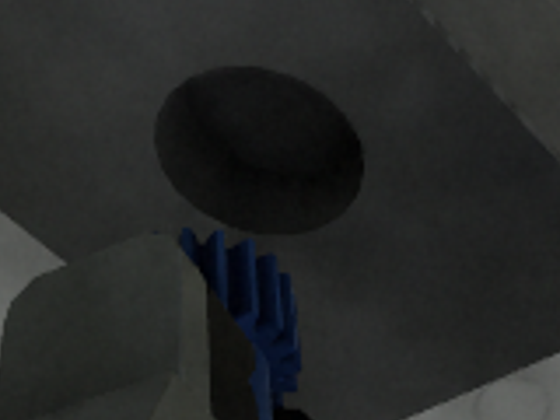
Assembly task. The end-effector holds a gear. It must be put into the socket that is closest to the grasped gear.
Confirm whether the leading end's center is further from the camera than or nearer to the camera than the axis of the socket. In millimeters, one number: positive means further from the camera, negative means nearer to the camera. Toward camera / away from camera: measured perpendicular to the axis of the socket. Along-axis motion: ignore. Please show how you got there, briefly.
Leading end at [192, 301], socket at [258, 156]
Gap along the axis ≈ 18.6 mm
Pushed straight in, it lands at [232, 190]
Its miss has a component of 41.1 px further from the camera
Scale that way ≈ 6.32 px/mm
Offset = 41.1 / 6.32 = 6.5 mm
Answer: 6.5
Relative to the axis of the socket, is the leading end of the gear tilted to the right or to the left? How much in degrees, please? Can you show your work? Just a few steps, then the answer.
Leading end at [192, 301]
10 mm back along its center line: [193, 373]
If it were straight, that would be at [167, 370]
The difference has a component of 25.4 px to the right
At about 9.79 px/mm, that's 25.4 / 9.79 = 2.6 mm
Its rear end leans asin(2.6 / 10) = 15° that way, so its leading end points to the left
Answer: Left, 15 degrees
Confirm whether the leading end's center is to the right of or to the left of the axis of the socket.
Left
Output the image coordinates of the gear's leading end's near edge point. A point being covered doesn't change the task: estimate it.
[216, 228]
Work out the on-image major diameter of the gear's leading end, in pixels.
205 px
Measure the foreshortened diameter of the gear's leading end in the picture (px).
138 px
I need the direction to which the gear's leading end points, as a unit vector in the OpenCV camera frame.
[-0.08, -0.72, 0.69]
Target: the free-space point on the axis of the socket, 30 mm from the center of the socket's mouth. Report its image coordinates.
[190, 347]
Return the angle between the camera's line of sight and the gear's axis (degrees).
47 degrees
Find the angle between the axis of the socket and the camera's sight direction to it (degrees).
41 degrees
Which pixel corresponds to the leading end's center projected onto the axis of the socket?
[218, 267]
